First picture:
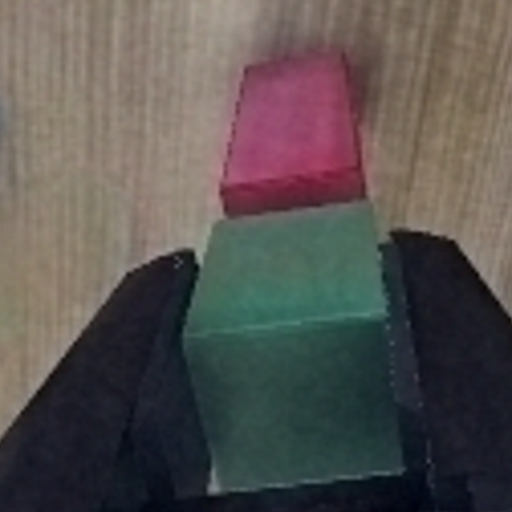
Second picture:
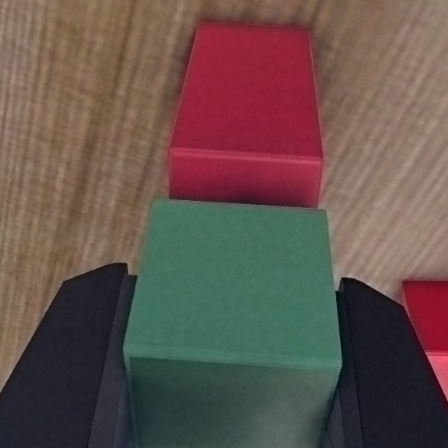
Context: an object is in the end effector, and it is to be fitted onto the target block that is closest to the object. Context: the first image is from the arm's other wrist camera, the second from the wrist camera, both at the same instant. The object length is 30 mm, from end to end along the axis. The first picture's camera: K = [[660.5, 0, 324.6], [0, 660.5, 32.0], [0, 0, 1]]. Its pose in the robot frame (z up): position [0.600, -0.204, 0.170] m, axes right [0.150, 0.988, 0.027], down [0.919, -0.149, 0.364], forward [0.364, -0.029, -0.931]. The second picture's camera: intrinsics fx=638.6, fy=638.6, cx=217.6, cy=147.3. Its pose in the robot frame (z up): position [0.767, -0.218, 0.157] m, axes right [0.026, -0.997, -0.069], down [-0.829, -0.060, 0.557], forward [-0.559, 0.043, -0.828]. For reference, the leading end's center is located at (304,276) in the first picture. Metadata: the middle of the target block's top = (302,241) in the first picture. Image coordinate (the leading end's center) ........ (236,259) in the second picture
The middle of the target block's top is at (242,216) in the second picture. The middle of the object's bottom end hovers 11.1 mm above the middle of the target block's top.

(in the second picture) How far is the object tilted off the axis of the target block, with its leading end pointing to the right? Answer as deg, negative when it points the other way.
0
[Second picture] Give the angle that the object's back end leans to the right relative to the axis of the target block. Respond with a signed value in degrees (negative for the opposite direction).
0
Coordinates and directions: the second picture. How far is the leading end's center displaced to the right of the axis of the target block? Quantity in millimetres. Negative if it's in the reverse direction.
-0.6
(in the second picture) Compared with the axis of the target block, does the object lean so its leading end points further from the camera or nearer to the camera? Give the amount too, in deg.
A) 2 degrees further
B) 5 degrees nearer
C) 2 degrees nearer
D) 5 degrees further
B
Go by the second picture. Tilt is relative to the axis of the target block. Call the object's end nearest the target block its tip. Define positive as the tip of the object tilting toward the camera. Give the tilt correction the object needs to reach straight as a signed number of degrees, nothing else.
-5
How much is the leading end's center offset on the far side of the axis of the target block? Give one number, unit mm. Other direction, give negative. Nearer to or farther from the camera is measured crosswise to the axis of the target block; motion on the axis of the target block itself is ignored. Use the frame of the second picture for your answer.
0.9
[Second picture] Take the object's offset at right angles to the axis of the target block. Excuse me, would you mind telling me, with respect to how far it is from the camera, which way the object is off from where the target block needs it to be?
Too far from the camera
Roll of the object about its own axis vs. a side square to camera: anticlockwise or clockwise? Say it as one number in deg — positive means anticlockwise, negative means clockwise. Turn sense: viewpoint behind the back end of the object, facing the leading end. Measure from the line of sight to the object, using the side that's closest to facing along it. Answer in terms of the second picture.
0
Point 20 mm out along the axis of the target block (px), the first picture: (301,316)
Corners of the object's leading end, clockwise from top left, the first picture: (211,218), (372,196), (391,330), (241,349)
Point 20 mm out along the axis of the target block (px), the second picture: (237,292)
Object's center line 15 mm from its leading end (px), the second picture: (232,329)
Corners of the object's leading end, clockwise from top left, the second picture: (153,195), (328,206), (308,314), (158,304)
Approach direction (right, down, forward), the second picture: [0.07, -0.56, 0.83]
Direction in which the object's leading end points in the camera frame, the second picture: [0.06, -0.62, 0.78]
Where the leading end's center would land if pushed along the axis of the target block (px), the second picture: (238,219)
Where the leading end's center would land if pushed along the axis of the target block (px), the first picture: (304,237)
